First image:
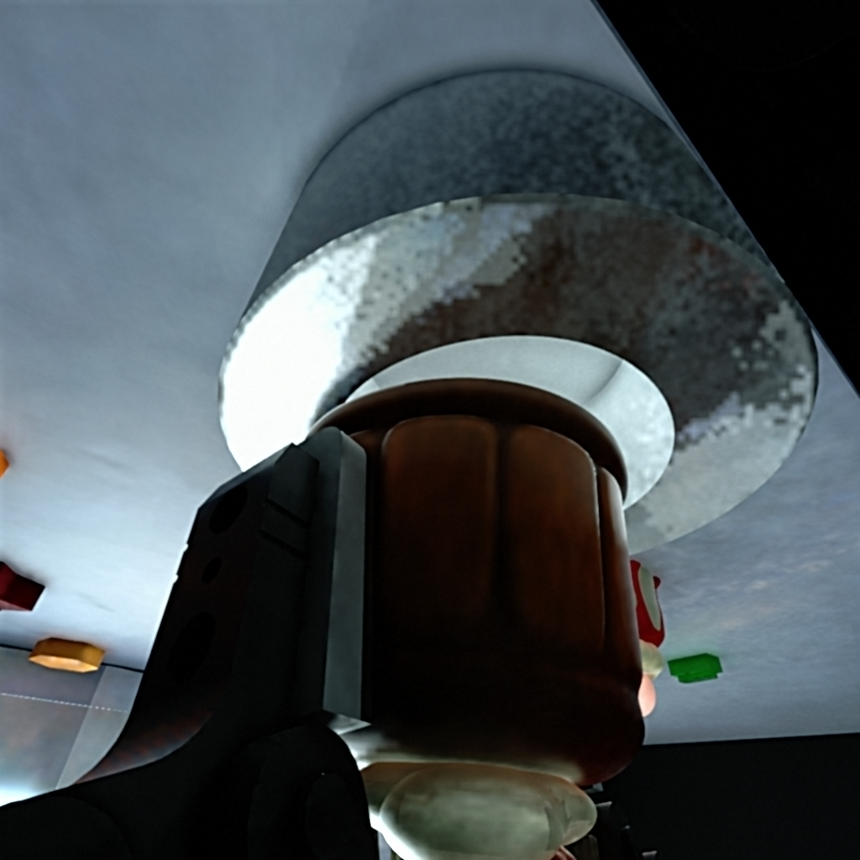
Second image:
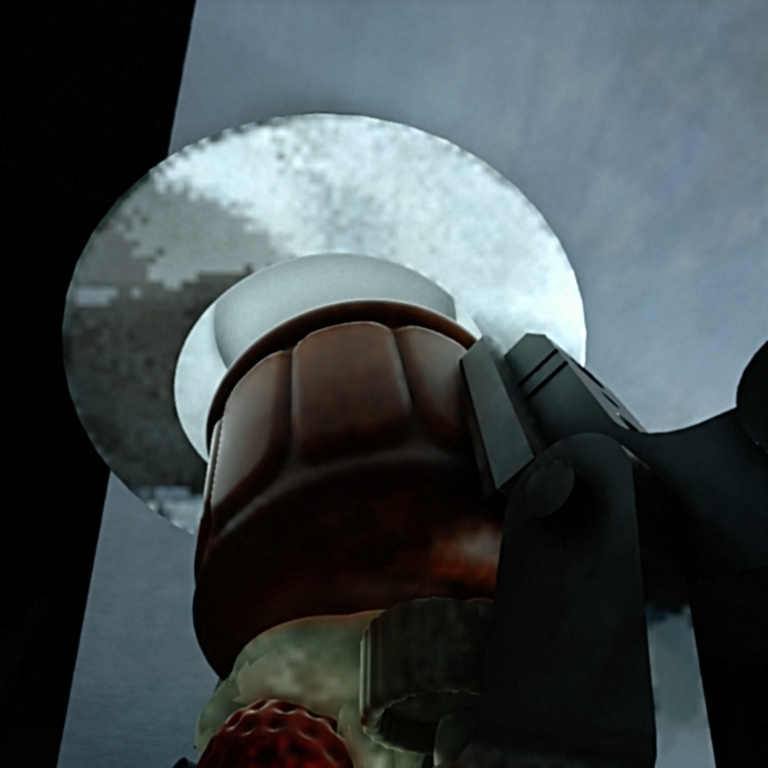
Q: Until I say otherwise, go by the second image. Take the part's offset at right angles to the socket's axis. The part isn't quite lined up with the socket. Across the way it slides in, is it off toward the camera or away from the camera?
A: away
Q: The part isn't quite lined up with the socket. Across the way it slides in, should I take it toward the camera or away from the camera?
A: toward
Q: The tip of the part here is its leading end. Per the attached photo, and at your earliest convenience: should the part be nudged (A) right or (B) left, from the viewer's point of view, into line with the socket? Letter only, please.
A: B
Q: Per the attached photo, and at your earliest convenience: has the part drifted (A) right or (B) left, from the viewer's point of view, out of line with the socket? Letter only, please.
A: A
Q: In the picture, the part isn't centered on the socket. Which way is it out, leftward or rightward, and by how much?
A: Rightward, 4.9 mm
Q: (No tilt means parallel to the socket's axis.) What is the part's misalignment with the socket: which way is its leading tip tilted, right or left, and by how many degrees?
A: Left, 2 degrees
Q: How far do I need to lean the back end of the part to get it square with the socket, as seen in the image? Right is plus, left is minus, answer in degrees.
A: -2°
